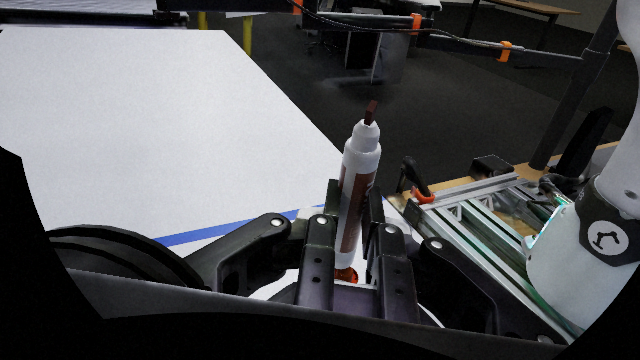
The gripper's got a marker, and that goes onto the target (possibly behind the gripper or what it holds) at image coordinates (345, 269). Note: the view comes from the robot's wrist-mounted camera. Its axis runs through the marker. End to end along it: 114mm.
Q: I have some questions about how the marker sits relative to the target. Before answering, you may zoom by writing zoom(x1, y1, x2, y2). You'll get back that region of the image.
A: zoom(270, 180, 380, 290)
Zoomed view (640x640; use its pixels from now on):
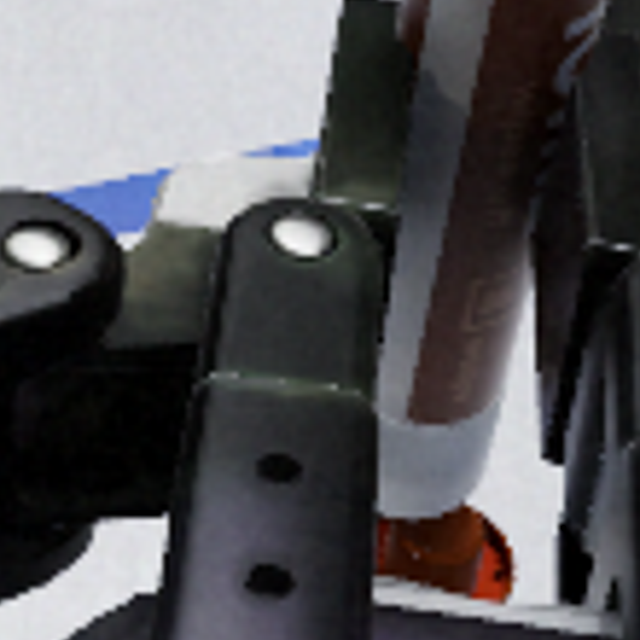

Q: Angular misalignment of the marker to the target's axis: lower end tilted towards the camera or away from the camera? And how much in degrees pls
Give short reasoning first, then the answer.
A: If it were straight, the marker would be seen about 45° from end-on
It's seen about 35° from end-on
Its top leans 45 - 35 = 10° towards the camera, so its lower end points away from the camera
So: away, 10°

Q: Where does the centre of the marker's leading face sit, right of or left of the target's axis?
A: left

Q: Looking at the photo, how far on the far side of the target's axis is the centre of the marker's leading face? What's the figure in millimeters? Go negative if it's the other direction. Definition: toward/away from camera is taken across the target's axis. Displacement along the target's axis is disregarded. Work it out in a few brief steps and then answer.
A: Lower end at (405, 448), target at (439, 522)
Gap along the axis ≈ 4.0 mm
Pushed straight on, it lands at (400, 473)
Its miss has a component of 38.6 px away from the camera
Scale that way ≈ 6.76 px/mm
Offset = 38.6 / 6.76 = 5.7 mm
So: 5.7

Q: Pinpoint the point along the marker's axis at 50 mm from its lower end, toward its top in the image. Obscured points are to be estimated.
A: (470, 144)

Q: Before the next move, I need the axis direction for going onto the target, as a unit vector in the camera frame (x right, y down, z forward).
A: [-0.11, 0.82, 0.56]

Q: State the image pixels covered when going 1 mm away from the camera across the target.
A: 6.9
